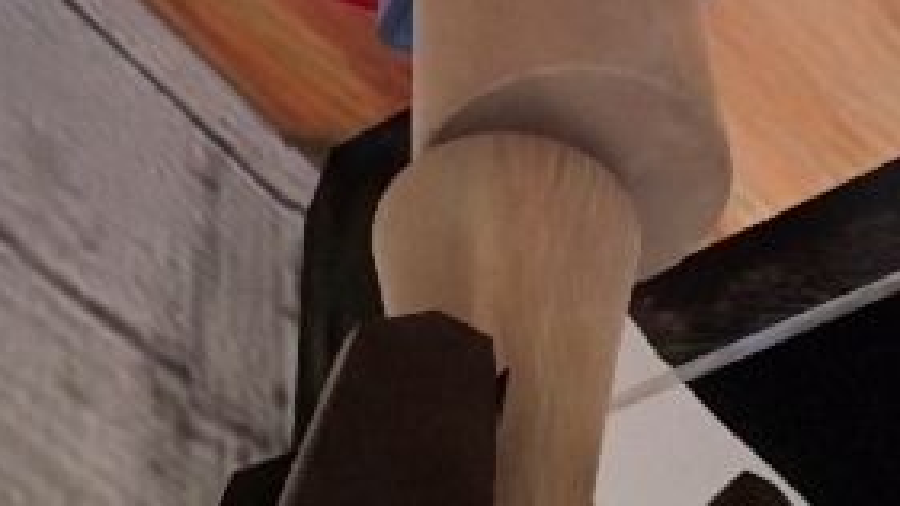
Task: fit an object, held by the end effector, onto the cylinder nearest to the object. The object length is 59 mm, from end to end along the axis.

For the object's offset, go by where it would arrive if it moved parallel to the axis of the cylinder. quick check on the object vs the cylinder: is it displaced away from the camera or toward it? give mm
away from the camera, 2.6 mm

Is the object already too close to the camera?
No
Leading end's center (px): (505, 238)
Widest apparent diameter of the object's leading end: 267 px
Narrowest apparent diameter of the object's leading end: 211 px
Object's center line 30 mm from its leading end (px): (505, 471)
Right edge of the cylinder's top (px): (735, 179)

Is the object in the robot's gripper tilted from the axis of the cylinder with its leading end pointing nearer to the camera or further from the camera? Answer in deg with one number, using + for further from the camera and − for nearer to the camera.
8

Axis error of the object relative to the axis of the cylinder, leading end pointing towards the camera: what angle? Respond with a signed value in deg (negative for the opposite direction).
-8
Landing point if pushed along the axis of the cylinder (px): (503, 213)
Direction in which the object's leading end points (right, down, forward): [0.09, -0.53, 0.85]
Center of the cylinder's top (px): (572, 189)

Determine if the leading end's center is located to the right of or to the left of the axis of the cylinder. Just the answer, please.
Left

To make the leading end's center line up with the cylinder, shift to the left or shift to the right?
Right
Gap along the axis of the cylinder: 3.3 mm
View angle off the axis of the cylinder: 44°
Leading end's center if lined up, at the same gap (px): (574, 214)
